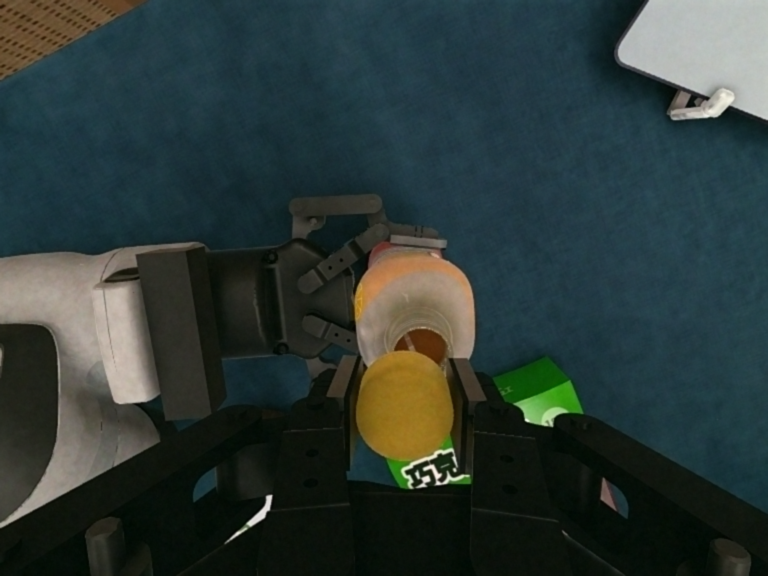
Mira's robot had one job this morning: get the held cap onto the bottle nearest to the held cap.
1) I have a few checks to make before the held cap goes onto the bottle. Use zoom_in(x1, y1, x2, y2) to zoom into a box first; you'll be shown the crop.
zoom_in(300, 260, 490, 450)
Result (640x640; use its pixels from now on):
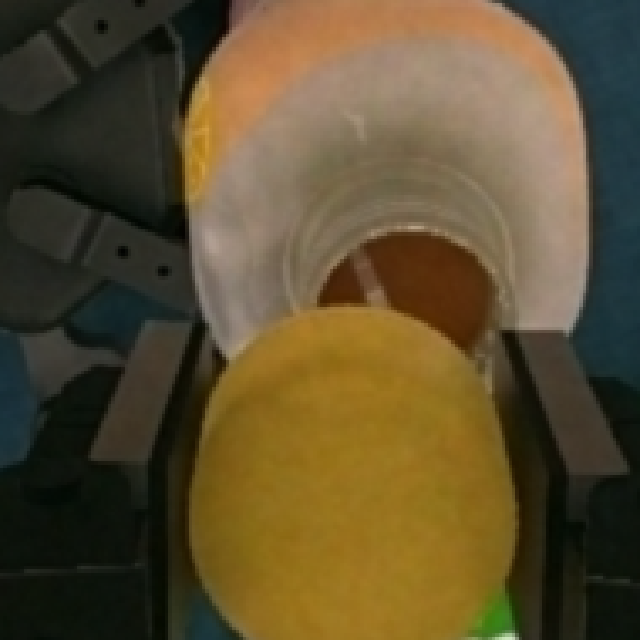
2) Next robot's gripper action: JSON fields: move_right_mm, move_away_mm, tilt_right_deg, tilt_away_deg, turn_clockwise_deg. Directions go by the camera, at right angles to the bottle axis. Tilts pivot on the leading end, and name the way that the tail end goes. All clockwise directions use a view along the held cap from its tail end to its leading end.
{"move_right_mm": 8.2, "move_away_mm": -2.9, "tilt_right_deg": 1, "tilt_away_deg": 2, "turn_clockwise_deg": 0}
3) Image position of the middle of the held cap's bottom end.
[350, 446]
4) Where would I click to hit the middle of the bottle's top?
[409, 323]
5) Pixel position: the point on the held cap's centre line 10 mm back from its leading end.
[351, 489]
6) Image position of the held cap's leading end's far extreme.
[369, 584]
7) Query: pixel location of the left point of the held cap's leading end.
[203, 463]
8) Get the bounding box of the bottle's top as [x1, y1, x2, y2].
[301, 218, 518, 424]
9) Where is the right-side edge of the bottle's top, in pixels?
[518, 309]
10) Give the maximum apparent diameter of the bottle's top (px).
217
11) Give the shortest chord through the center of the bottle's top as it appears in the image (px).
204
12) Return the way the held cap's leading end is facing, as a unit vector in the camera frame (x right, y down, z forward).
[0.04, -0.18, 0.98]
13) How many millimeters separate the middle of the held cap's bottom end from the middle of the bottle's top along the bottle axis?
25.2 mm
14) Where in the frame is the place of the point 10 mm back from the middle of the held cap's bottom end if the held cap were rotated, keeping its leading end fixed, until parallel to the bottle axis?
[353, 492]
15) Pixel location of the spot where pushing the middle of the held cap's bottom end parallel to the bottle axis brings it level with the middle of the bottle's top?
[344, 355]
